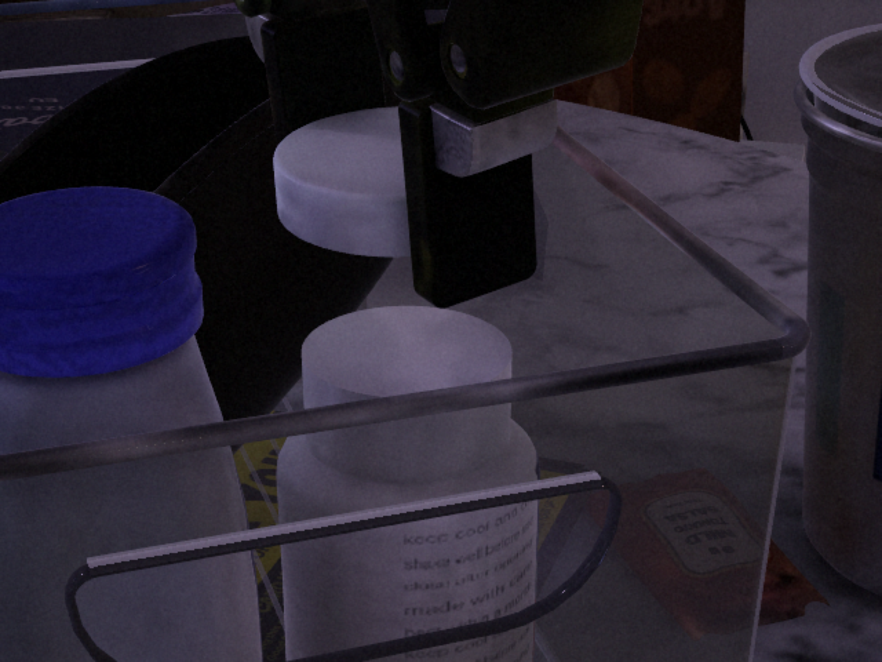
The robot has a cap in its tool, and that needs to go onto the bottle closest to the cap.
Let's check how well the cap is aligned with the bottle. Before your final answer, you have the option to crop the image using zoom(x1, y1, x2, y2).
zoom(210, 60, 610, 460)
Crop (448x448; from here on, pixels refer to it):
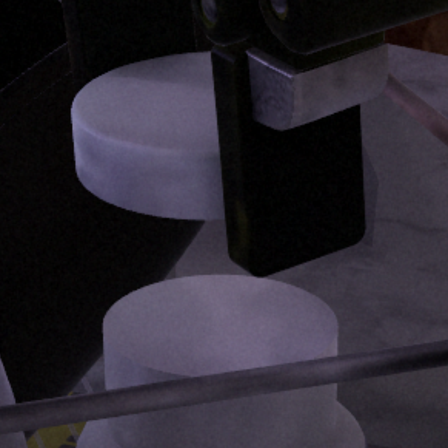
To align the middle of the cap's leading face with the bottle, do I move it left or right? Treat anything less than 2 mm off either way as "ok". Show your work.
Leading end at (217,162), bottle at (220,322)
Gap along the axis ≈ 29.6 mm
Pushed straight on, it lands at (217,323)
Its miss has a component of 2.5 px left
Scale that way ≈ 5.78 px/mm
Offset = 2.5 / 5.78 = 0.4 mm
So: ok
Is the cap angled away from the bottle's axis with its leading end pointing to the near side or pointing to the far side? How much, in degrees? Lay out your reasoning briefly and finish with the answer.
If it were straight, the cap would be seen about 69° from end-on
It's seen about 67° from end-on
Its back end leans 69 - 67 = 2° to the near side, so its leading end points to the far side
So: 2 degrees to the far side
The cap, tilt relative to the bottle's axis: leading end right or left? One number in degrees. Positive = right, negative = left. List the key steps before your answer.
Leading end at (217,162)
10 mm back along its center line: (215,105)
If it were straight, that would be at (216,104)
The difference has a component of 1.6 px left
At about 6.12 px/mm, that's 1.6 / 6.12 = 0.3 mm
Its back end leans asin(0.3 / 10) = 2° that way, so its leading end points right
So: +2
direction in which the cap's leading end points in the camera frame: [0.02, 0.89, 0.46]
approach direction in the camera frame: [0.00, 0.90, 0.43]
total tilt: 2 degrees
